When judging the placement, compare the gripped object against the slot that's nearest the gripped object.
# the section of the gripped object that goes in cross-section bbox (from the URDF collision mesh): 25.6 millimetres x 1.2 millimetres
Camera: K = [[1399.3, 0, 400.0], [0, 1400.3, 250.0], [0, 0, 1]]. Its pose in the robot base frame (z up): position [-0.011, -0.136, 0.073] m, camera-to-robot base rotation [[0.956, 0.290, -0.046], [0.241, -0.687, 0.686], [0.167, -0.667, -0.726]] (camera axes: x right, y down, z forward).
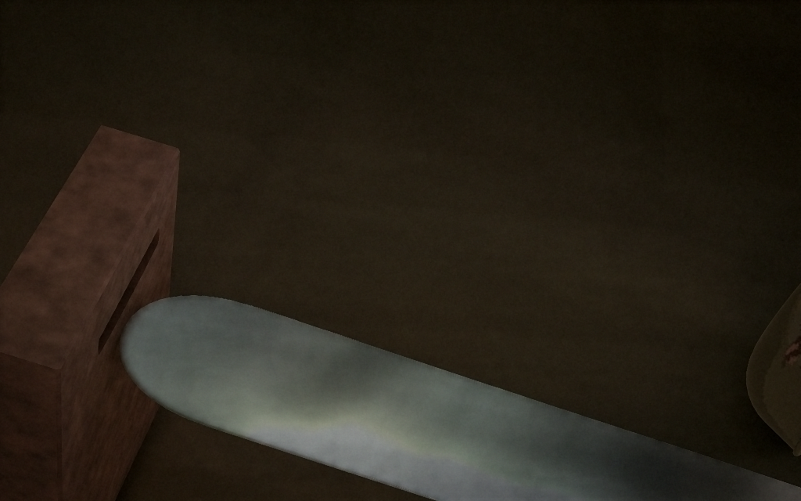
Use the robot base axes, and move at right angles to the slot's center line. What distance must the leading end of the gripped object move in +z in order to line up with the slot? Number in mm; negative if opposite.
4.3

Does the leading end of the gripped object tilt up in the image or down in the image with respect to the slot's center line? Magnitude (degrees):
1.1° up

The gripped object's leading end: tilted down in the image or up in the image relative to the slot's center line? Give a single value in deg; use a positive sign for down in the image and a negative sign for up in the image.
-1.1

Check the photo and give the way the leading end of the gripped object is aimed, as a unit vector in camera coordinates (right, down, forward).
[-0.95, -0.32, -0.05]

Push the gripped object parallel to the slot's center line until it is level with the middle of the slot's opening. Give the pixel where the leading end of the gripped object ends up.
(117, 327)

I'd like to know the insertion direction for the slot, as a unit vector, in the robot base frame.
[-1.00, 0.00, 0.00]

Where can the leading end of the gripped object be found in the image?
(123, 329)

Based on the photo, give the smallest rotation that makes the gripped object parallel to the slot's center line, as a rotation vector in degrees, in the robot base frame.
[0, -5, -3]

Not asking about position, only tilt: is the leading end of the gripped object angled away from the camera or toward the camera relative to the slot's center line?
Toward

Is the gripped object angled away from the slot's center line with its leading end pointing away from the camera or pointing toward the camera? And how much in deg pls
5.8° toward

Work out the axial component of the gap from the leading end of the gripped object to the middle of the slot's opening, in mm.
1.1

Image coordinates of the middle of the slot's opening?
(129, 290)
